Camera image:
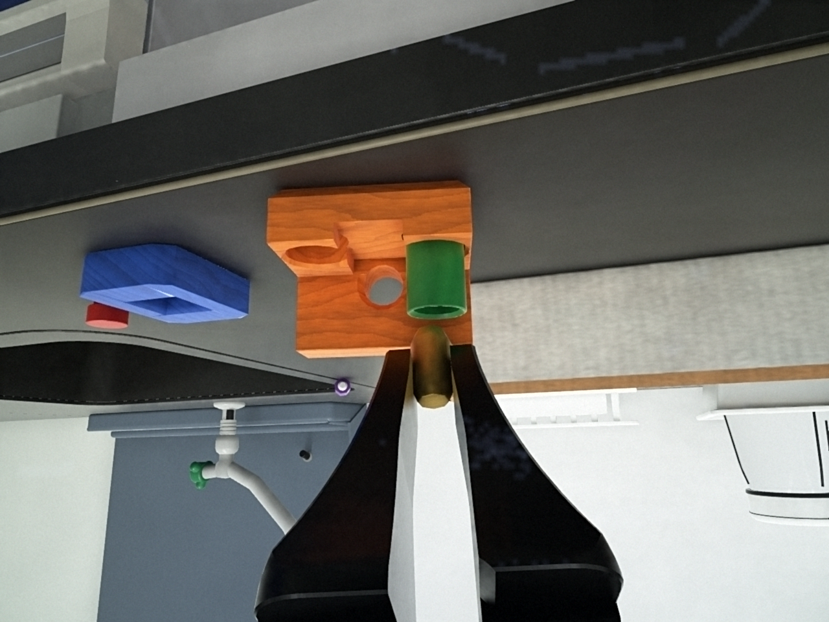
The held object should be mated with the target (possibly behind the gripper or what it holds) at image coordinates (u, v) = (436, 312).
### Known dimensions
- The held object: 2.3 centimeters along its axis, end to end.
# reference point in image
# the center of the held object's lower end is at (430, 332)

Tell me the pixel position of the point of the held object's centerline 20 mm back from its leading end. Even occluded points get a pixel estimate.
(433, 392)
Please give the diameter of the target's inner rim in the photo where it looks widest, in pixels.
50 px
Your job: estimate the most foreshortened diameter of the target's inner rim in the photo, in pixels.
12 px
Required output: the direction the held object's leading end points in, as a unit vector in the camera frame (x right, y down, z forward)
[-0.02, -0.79, 0.61]
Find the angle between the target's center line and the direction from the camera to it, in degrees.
76.6°
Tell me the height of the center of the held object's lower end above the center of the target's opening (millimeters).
6.5 mm
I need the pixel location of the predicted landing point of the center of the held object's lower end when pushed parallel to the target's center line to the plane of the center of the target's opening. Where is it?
(429, 311)
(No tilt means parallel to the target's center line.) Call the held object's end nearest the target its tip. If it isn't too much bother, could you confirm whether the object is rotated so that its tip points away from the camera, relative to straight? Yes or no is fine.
Yes
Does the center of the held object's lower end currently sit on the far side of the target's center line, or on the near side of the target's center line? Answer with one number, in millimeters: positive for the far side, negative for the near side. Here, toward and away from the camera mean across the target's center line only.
-1.6
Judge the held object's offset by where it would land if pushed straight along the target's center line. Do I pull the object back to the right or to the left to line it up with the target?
right
